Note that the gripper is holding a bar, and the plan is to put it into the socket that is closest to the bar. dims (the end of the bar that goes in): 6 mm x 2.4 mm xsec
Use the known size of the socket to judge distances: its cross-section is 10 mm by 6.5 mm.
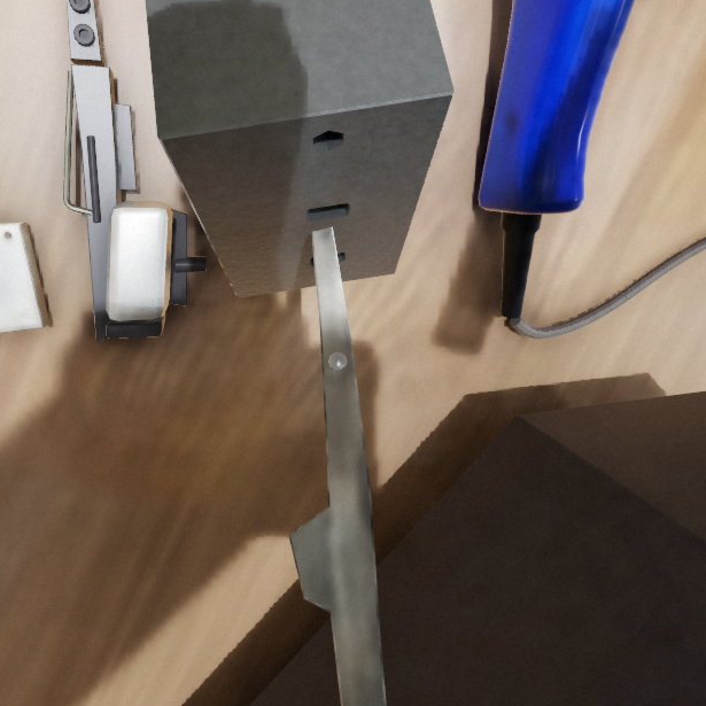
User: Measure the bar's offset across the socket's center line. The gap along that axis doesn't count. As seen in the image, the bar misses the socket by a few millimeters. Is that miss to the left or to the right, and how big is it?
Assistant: To the left, 2.0 mm
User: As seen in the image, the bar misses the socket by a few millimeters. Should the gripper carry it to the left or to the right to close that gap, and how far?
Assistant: To the right, 2.0 mm
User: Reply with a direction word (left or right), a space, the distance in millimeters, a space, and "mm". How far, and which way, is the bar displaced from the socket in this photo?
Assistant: left 2.0 mm
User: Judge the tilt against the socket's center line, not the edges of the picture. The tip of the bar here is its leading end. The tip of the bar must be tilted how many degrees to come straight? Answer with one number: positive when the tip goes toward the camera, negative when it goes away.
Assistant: +8°
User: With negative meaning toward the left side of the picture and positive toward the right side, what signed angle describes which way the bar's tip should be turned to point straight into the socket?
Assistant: -4°
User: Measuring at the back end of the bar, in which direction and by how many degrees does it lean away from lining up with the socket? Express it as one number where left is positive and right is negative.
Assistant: +4°
